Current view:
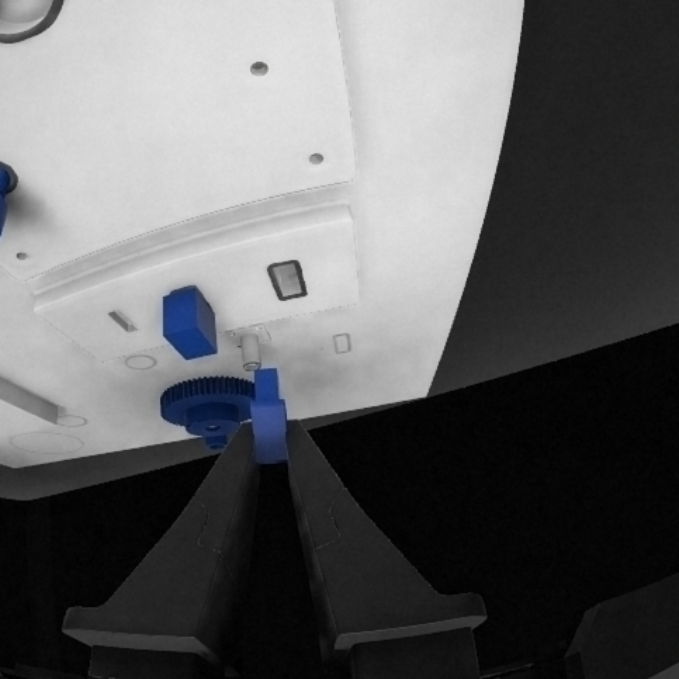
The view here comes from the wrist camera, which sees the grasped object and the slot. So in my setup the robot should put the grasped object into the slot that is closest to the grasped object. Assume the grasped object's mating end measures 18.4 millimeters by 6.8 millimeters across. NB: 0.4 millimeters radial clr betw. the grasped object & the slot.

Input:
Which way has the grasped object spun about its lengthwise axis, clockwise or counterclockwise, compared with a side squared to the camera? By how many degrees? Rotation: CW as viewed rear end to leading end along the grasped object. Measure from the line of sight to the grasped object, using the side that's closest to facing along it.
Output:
counterclockwise, 3°
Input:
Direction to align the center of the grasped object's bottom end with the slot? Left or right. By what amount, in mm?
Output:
right, 11.5 mm
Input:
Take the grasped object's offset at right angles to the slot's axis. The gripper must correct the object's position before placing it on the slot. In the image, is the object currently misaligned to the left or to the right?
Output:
To the left
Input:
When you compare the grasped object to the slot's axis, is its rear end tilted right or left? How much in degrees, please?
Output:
left, 4°
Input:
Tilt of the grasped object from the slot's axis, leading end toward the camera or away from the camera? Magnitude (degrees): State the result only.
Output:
toward, 7°
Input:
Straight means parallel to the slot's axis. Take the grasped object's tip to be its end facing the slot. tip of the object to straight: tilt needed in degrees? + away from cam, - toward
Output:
+7°
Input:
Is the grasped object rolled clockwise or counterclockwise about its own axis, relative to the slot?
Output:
clockwise
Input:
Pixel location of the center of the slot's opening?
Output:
[288, 281]
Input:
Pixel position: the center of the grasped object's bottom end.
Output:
[267, 377]
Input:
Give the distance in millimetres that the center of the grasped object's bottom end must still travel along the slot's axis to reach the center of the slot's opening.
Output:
35.9 mm
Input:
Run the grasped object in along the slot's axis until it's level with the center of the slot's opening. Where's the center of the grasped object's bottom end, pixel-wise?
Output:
[255, 284]
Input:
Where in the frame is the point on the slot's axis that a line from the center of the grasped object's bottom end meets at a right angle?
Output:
[304, 373]
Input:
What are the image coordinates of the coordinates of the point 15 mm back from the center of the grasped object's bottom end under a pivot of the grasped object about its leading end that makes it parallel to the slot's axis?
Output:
[273, 422]
